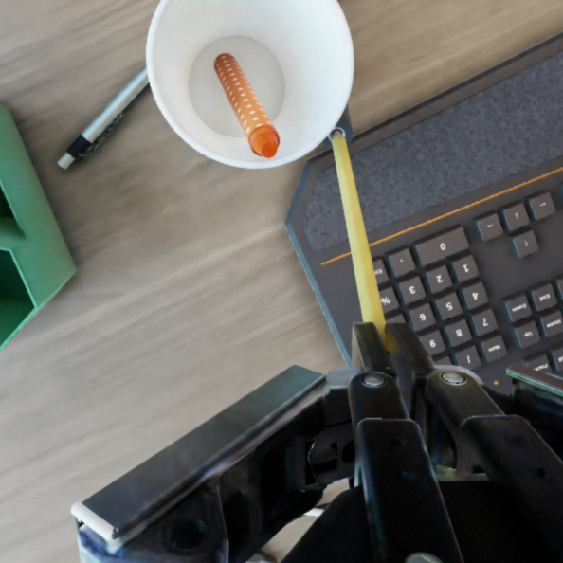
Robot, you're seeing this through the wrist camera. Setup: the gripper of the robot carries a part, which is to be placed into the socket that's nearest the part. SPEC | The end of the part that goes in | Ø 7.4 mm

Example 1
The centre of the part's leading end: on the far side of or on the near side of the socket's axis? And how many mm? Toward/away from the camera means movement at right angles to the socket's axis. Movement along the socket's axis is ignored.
near side, 7.5 mm

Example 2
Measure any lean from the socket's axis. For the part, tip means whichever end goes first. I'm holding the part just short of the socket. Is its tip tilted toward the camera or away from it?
Away from the camera.

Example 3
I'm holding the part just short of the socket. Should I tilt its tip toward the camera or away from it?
Toward the camera.

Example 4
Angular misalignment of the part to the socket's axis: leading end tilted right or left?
left

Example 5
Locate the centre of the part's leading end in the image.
(336, 128)

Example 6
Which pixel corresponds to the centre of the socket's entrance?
(336, 135)

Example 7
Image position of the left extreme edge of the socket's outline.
(329, 136)

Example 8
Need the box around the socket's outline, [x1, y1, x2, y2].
[329, 128, 343, 141]

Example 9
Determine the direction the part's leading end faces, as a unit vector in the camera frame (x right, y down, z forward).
[-0.02, -0.65, 0.76]

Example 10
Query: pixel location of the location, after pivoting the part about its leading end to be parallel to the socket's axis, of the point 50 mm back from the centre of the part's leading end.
(343, 183)

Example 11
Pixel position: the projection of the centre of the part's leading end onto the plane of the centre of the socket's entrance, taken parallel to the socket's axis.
(335, 123)

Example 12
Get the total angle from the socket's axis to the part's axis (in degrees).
4.4°
